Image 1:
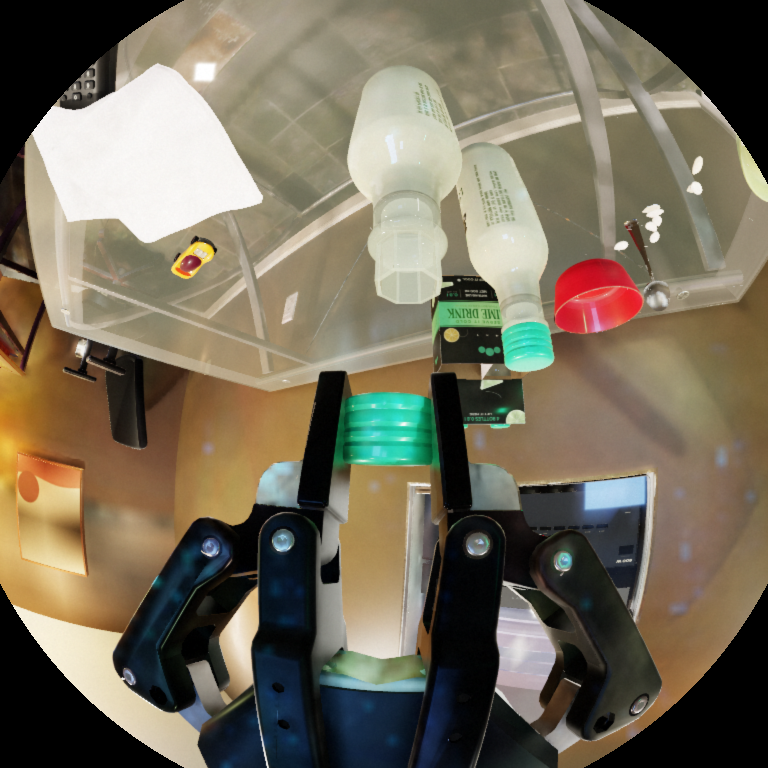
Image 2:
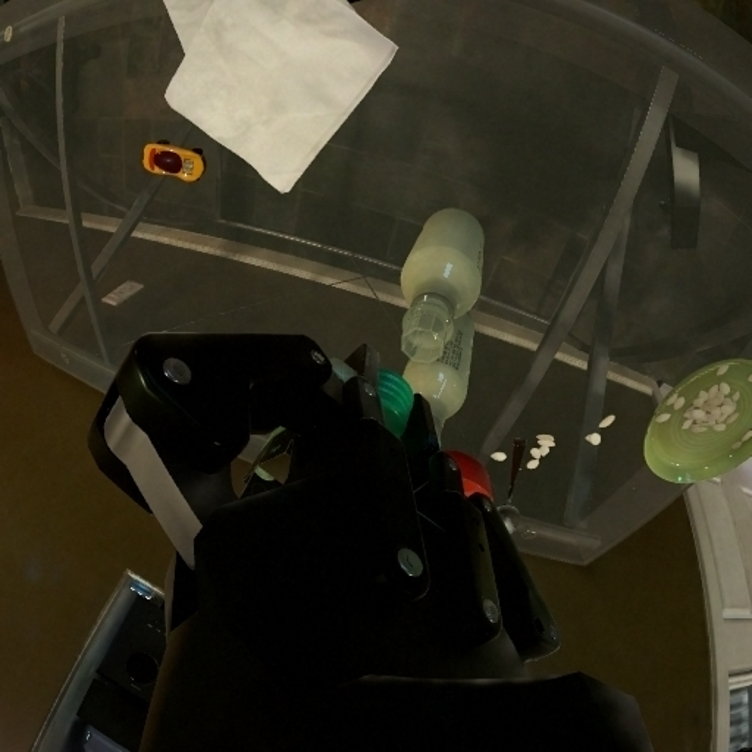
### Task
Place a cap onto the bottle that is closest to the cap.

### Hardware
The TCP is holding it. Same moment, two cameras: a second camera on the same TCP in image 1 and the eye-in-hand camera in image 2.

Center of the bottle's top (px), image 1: [408, 287]
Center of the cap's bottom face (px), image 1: [389, 401]
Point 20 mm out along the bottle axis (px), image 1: [409, 350]
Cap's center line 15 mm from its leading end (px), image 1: [388, 455]
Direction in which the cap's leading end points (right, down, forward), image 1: [0.02, -0.96, 0.26]
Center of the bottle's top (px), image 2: [422, 345]
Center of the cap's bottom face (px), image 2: [382, 392]
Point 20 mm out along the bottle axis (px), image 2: [413, 373]
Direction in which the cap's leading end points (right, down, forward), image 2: [0.26, -0.62, 0.74]
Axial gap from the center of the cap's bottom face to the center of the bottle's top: 31.7 mm
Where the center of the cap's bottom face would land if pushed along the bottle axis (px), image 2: [399, 347]
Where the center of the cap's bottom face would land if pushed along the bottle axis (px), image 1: [391, 303]

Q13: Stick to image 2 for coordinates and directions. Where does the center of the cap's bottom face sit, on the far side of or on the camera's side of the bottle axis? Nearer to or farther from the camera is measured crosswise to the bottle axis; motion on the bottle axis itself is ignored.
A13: Far side

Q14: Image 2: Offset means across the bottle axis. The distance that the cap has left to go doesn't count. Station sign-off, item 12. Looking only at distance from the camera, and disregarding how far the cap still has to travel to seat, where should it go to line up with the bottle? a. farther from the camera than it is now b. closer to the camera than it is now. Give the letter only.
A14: b

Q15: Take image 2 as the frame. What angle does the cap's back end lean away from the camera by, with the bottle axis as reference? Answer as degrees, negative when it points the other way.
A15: 0
